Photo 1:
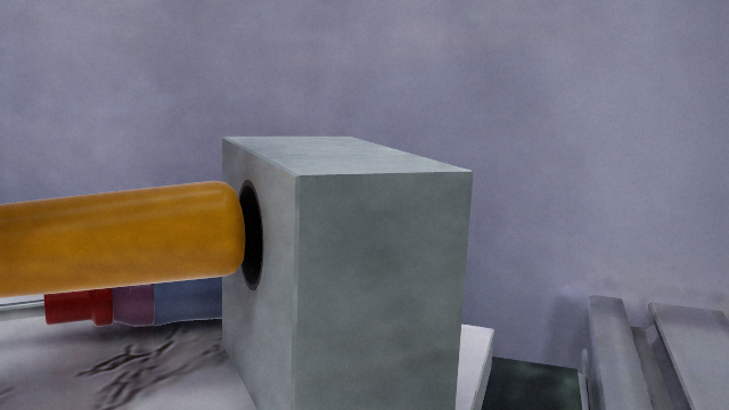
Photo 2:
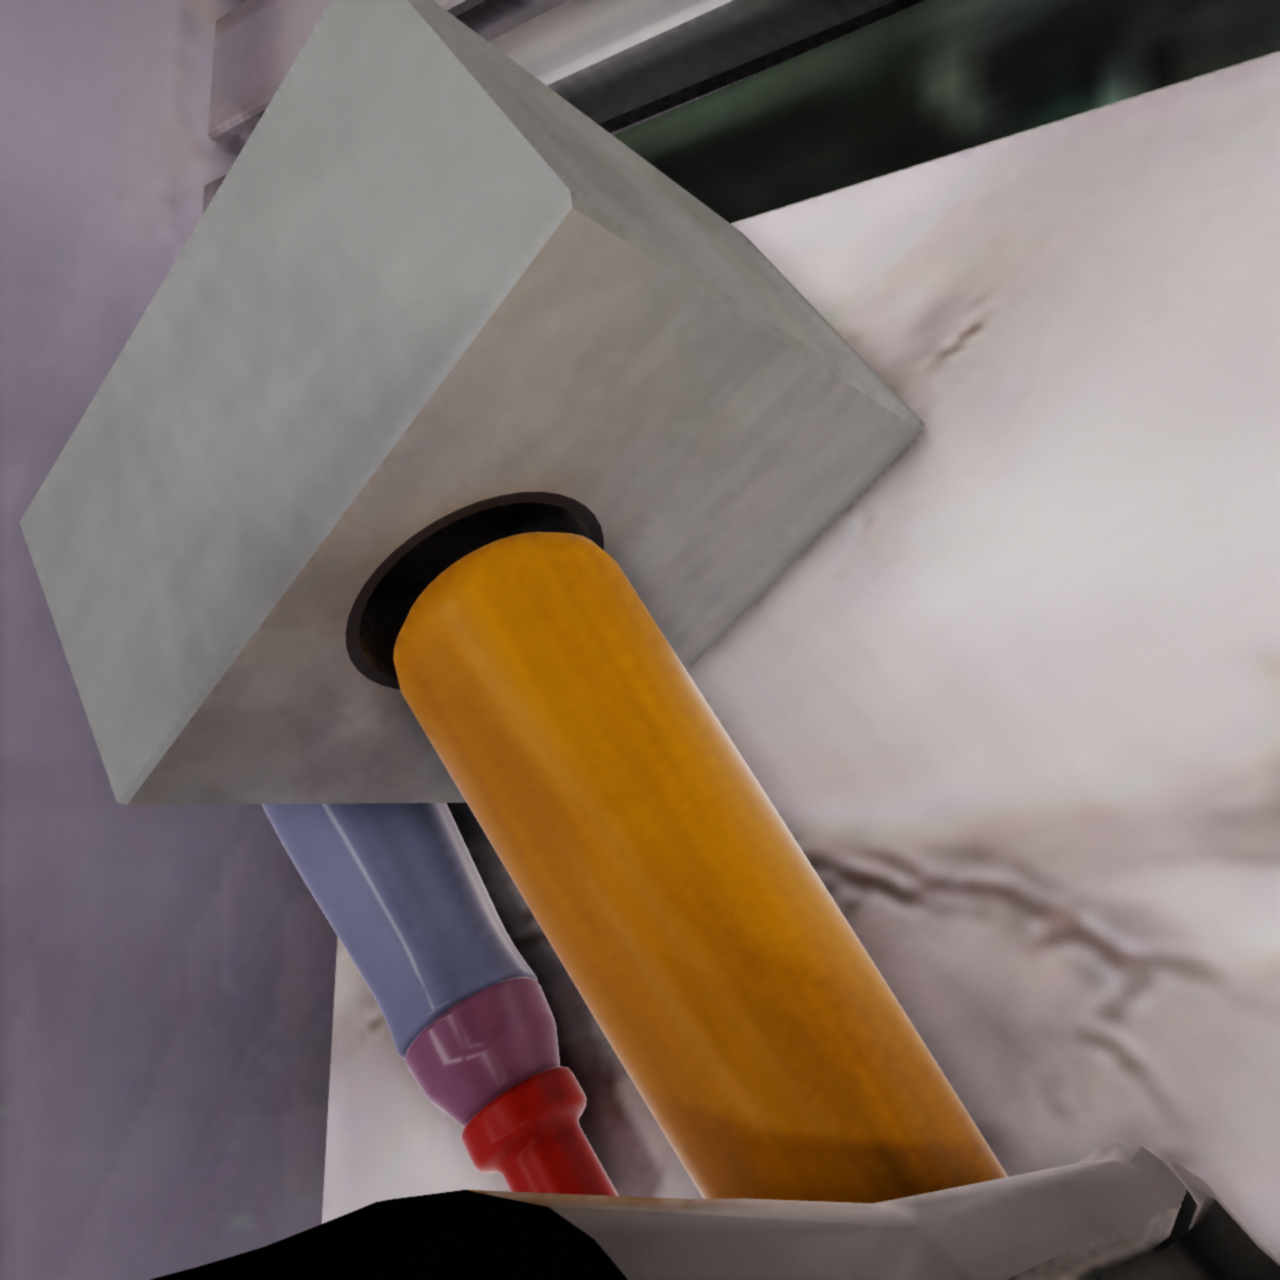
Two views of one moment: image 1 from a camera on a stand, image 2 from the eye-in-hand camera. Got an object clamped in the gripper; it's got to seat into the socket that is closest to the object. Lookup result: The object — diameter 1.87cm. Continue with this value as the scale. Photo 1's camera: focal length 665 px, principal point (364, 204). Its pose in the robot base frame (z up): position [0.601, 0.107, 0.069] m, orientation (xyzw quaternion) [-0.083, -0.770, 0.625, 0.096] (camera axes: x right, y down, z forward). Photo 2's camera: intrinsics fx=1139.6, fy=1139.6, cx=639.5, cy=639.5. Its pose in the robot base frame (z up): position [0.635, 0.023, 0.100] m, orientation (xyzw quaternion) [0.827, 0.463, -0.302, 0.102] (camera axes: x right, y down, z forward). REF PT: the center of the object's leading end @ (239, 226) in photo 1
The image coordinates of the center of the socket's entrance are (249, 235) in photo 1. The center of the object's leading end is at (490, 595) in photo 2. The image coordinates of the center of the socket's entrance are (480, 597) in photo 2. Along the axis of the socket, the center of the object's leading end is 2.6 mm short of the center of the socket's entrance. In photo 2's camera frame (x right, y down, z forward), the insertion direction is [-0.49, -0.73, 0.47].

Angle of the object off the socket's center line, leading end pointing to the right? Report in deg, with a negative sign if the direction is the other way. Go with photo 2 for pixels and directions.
-0.4
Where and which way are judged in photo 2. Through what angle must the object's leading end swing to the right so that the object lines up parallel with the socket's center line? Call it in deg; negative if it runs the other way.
0.4
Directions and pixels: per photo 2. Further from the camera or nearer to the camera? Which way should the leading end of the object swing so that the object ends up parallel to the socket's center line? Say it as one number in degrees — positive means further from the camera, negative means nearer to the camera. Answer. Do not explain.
3.7
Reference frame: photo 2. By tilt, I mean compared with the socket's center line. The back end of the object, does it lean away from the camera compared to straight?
Yes
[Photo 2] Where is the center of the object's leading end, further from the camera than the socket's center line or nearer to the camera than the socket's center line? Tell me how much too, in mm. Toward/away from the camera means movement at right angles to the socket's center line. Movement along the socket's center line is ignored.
Nearer, 3 mm
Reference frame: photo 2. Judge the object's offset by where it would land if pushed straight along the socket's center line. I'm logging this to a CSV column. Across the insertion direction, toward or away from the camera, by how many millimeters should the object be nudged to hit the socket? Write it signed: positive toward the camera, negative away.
-3
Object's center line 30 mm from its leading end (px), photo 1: (73, 243)
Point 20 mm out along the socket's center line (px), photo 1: (145, 241)
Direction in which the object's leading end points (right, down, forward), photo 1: [0.93, -0.09, 0.36]
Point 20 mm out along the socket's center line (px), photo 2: (600, 796)
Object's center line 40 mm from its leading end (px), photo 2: (786, 1073)
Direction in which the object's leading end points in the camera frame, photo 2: [-0.51, -0.75, 0.41]
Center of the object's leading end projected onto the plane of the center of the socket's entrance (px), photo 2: (476, 571)
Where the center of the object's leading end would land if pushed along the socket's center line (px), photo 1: (252, 225)
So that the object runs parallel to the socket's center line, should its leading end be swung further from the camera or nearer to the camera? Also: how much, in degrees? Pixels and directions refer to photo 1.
Further, 2.4°
